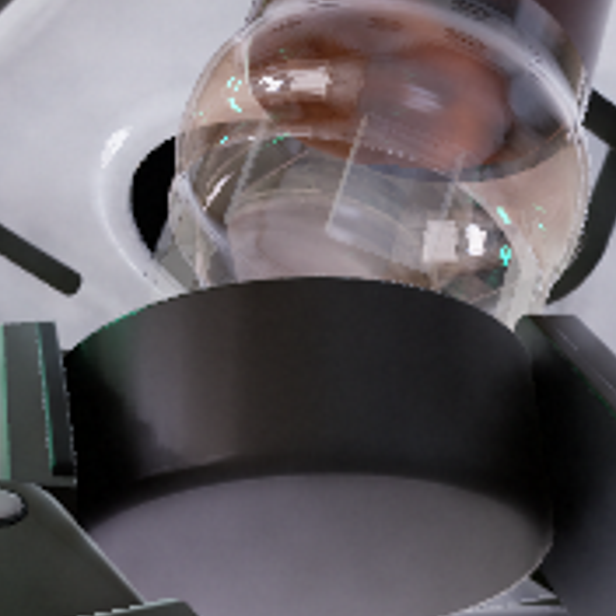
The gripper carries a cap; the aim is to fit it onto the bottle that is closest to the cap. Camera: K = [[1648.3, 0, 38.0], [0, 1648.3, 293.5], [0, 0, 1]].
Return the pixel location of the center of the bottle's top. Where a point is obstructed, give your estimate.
[322, 338]
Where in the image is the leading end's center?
[284, 395]
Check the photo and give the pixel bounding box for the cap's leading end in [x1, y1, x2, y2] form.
[45, 273, 531, 489]
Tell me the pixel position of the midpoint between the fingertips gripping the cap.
[276, 393]
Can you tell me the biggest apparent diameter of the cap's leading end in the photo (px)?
487 px
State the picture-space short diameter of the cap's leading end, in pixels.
213 px
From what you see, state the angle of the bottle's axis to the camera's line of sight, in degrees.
60 deg
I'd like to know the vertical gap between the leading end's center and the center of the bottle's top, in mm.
13 mm
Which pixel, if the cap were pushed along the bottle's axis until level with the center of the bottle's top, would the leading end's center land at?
[318, 293]
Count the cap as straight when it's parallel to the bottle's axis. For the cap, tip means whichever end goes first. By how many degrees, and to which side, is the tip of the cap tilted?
20° to the left
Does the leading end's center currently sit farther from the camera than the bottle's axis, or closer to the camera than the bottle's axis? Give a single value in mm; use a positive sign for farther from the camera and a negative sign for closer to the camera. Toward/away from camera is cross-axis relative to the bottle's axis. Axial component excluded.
-9
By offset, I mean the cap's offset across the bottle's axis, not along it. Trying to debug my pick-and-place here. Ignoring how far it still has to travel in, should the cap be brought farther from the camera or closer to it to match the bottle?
Farther
